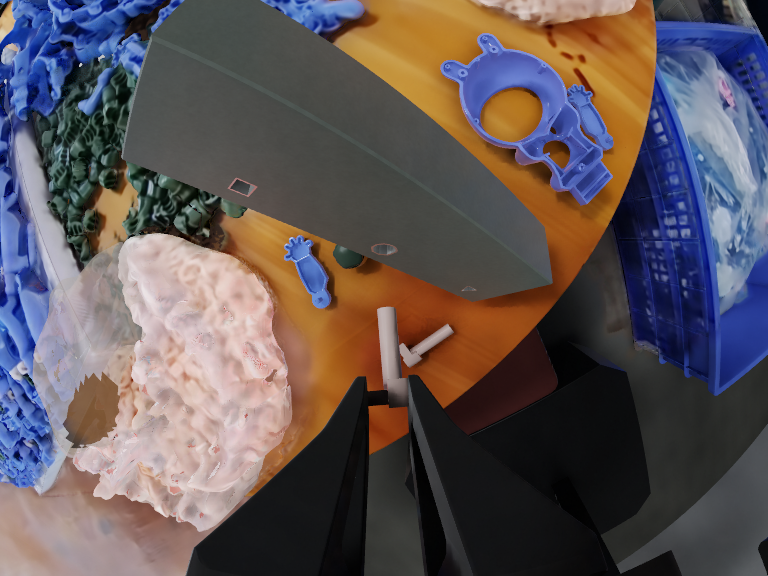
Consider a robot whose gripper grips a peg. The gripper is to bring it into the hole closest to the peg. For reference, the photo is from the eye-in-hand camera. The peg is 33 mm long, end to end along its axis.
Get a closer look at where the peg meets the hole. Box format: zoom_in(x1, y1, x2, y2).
zoom_in(280, 190, 520, 430)
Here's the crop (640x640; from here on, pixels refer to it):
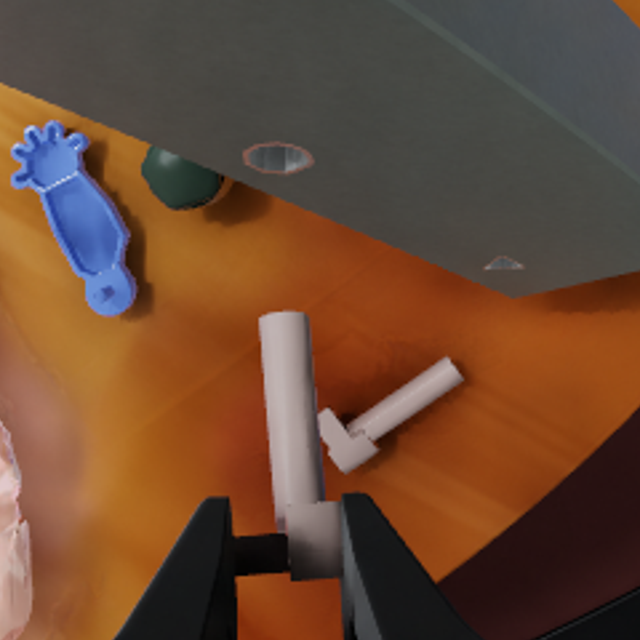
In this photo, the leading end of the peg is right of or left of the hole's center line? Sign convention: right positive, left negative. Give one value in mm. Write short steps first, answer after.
Leading end at [283, 318], hole at [277, 159]
Gap along the axis ≈ 20.9 mm
Pushed straight in, it lands at [291, 166]
Its miss has a component of 14.2 px right
Scale that way ≈ 7.56 px/mm
Offset = 14.2 / 7.56 = 1.9 mm
=> 1.9
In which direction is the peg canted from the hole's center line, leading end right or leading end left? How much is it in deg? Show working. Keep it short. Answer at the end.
Leading end at [283, 318]
30 mm back along its center line: [303, 558]
If it were straight, that would be at [271, 559]
The difference has a component of 32.3 px right
At about 8.39 px/mm, that's 32.3 / 8.39 = 3.8 mm
Its rear end leans asin(3.8 / 30) = 7° that way, so its leading end points left
=> left, 7°
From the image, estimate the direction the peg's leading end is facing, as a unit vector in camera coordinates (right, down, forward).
[-0.08, -0.95, 0.32]
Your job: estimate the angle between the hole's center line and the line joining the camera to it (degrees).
64°
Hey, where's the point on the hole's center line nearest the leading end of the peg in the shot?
[269, 312]
